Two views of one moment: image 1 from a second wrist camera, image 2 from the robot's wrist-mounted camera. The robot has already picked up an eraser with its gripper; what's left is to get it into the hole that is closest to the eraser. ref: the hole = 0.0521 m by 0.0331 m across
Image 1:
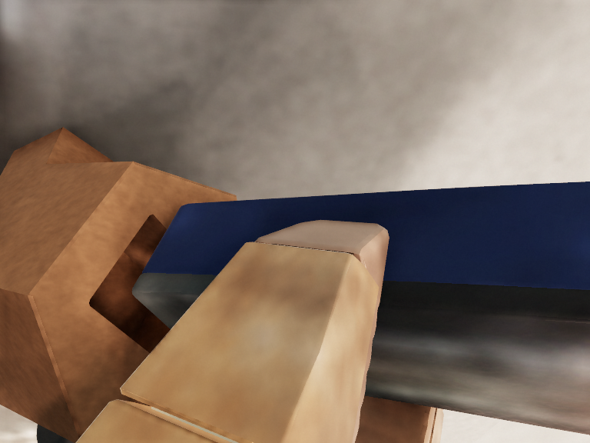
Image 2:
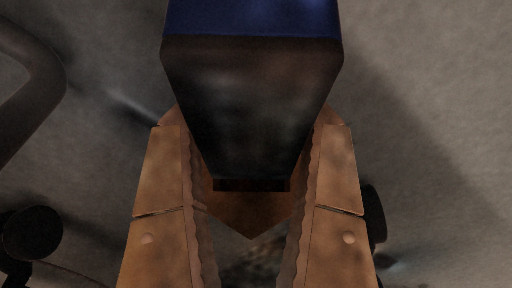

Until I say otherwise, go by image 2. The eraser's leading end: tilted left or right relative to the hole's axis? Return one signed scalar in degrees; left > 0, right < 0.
1
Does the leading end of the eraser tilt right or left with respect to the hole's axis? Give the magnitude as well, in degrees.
1 deg left
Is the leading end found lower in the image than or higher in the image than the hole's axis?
Higher
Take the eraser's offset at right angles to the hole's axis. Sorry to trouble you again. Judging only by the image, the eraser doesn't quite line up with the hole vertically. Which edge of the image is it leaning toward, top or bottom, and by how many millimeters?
Top, 5.3 mm
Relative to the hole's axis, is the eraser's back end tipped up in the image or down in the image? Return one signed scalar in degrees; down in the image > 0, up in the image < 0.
-6
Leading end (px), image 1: [196, 292]
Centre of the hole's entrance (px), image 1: [171, 303]
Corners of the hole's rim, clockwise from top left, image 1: [151, 212], [234, 302], [190, 384], [86, 303]
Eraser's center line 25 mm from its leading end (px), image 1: [261, 296]
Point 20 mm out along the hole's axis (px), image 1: [216, 312]
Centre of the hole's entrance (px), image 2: [251, 167]
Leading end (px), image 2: [251, 156]
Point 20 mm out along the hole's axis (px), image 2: [251, 160]
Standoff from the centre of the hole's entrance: 8.2 mm
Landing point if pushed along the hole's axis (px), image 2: [251, 159]
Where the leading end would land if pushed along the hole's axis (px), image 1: [179, 288]
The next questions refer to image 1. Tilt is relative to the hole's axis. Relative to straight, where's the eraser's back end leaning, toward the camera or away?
It's leaning away from the camera.
